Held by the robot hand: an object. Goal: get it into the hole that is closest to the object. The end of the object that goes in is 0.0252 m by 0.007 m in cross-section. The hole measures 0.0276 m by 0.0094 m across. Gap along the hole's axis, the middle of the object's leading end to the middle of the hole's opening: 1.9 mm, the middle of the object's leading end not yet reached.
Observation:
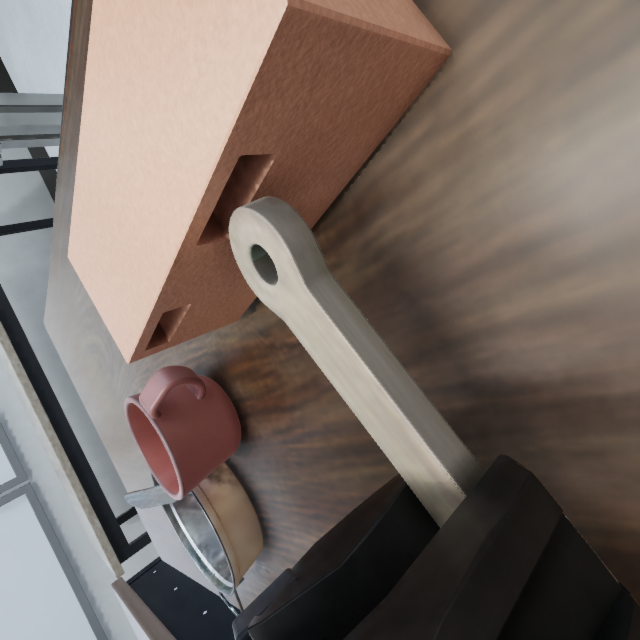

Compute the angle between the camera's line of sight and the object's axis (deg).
65°
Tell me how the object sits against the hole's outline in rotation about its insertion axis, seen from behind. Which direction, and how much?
Counterclockwise, 15 degrees
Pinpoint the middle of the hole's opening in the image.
(233, 203)
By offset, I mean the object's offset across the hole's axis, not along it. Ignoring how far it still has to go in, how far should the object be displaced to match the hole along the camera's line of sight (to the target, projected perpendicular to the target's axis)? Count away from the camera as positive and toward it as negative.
-2.5 mm
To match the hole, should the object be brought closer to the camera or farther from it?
Closer
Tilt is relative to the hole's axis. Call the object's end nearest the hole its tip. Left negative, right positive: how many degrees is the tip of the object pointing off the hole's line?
-4°
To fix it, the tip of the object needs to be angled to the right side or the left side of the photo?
It needs to be angled to the right side.
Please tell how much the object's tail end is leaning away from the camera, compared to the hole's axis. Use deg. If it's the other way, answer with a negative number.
1
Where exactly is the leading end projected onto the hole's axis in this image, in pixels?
(238, 210)
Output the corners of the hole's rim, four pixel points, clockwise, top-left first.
(240, 155), (278, 153), (229, 238), (195, 246)
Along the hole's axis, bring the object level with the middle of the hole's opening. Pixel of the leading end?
(237, 208)
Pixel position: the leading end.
(241, 214)
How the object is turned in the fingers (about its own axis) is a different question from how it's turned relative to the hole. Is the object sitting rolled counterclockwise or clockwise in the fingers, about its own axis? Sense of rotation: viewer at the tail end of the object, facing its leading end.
Clockwise
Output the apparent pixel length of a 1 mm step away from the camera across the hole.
2.4
